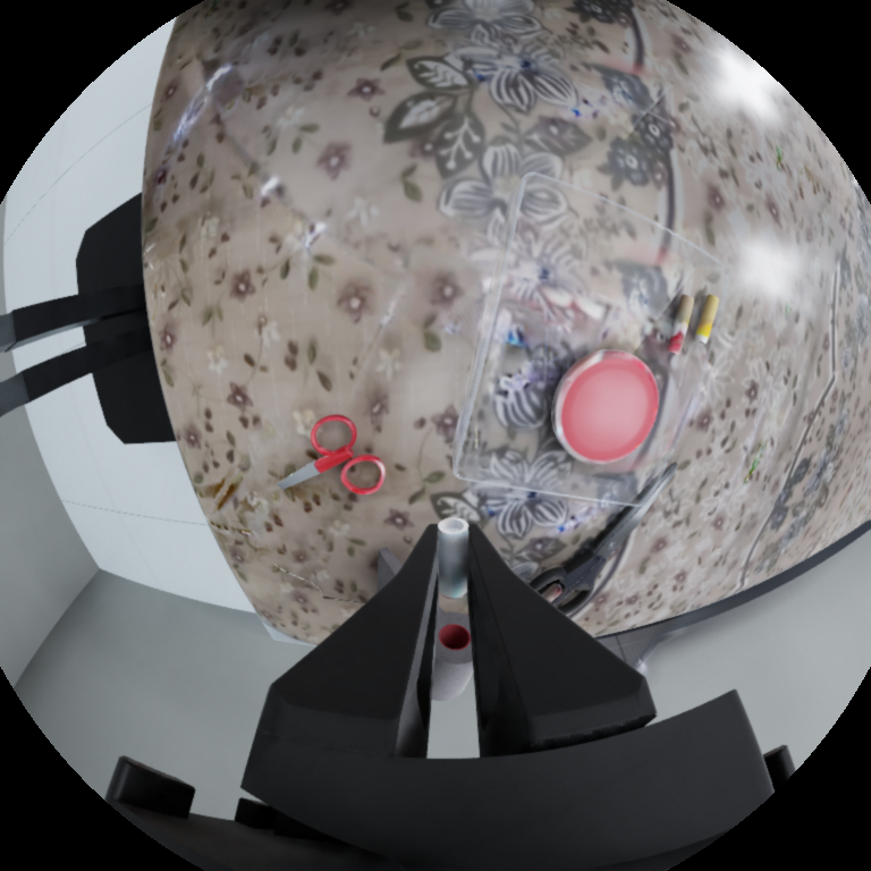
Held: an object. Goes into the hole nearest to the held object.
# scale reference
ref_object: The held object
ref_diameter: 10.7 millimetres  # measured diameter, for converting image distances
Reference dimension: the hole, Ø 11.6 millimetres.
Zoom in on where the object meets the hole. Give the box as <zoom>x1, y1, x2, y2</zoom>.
<zoom>360, 480, 580, 700</zoom>
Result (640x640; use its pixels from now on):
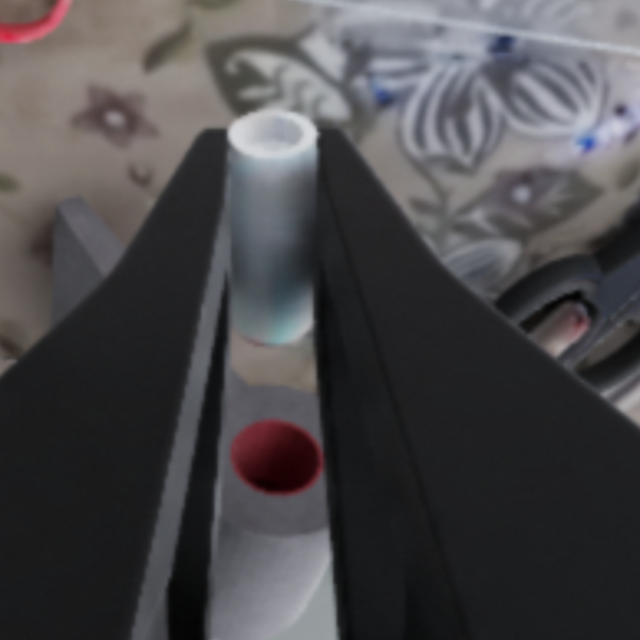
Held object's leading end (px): [271, 320]
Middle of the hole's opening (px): [277, 457]
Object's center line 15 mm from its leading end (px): [272, 228]
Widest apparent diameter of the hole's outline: 86 px
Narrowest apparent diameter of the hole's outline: 68 px
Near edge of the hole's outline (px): [266, 491]
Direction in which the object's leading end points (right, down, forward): [0.02, 0.94, 0.33]
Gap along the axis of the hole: 24 mm
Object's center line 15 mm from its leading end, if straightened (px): [293, 237]
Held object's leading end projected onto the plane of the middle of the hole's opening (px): [242, 424]
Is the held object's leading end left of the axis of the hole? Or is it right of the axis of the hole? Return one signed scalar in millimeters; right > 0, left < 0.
-6
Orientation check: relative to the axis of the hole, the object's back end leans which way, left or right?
Left
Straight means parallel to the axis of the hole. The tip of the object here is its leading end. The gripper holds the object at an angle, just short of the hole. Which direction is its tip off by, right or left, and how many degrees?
Right, 10 degrees
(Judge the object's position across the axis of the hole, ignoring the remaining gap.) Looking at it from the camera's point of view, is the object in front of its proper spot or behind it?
behind
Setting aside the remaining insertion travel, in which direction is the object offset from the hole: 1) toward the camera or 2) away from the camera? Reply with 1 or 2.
2
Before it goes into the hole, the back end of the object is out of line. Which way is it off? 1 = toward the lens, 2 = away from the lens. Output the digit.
2
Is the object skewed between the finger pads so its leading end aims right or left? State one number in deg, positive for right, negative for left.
0
